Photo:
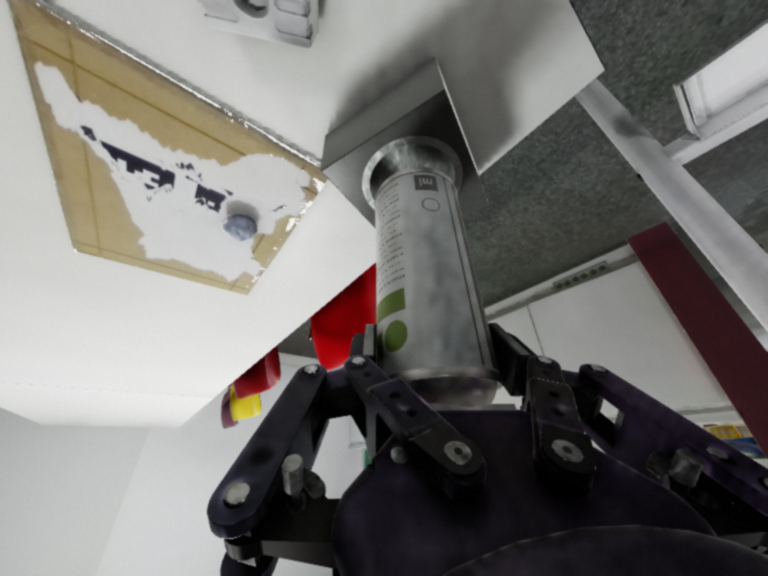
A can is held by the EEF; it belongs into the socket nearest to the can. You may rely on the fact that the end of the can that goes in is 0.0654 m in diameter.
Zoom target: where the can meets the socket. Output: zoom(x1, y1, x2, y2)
zoom(190, 110, 560, 480)
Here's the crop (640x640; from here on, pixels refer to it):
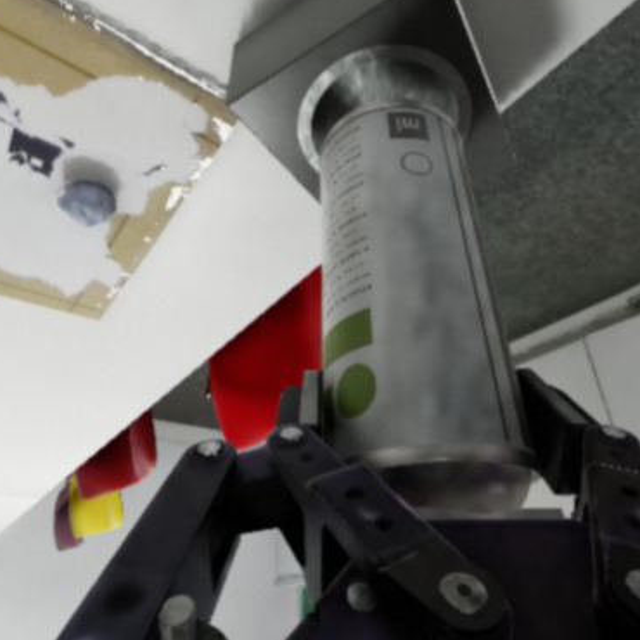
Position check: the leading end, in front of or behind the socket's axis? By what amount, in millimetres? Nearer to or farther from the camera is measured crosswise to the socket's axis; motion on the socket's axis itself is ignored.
3 mm behind
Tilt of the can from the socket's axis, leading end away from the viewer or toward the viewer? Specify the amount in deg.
0.0°
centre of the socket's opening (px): [383, 130]
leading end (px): [389, 162]
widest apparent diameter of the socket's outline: 150 px
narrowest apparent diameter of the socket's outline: 122 px
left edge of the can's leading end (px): [320, 173]
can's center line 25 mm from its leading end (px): [394, 202]
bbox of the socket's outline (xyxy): [311, 59, 457, 184]
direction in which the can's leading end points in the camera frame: [-0.02, -0.85, 0.52]
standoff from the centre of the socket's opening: 19 mm
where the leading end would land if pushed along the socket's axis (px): [386, 135]
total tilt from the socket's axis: 0.5°
